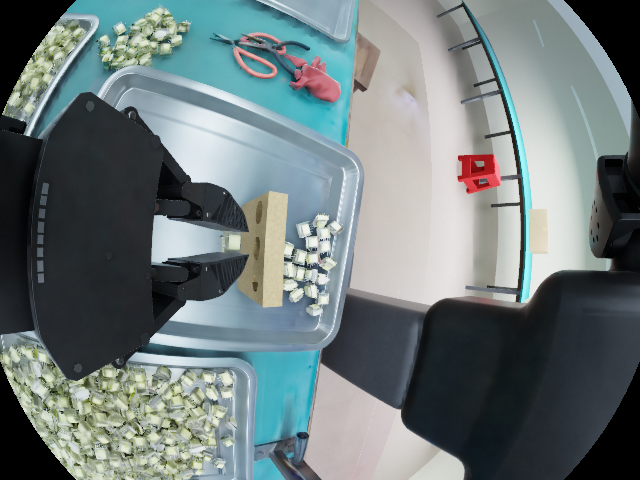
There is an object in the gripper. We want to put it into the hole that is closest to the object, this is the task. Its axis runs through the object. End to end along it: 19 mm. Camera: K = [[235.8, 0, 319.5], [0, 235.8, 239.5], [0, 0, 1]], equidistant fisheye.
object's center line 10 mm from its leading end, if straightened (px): (228, 242)
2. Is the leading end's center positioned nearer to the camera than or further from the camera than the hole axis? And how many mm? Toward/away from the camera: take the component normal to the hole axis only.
Hard to tell from this view: somewhere between 15.0 mm nearer and 3.0 mm nearer. I'd look again from closer, or from another side.
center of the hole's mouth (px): (256, 247)
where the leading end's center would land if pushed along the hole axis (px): (259, 244)
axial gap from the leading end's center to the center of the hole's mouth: 18.1 mm
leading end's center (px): (239, 242)
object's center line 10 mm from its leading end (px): (228, 242)
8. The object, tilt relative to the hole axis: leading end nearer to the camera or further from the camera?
further
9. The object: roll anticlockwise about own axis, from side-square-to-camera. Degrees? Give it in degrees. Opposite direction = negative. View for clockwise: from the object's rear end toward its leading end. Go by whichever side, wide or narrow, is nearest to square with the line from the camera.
0
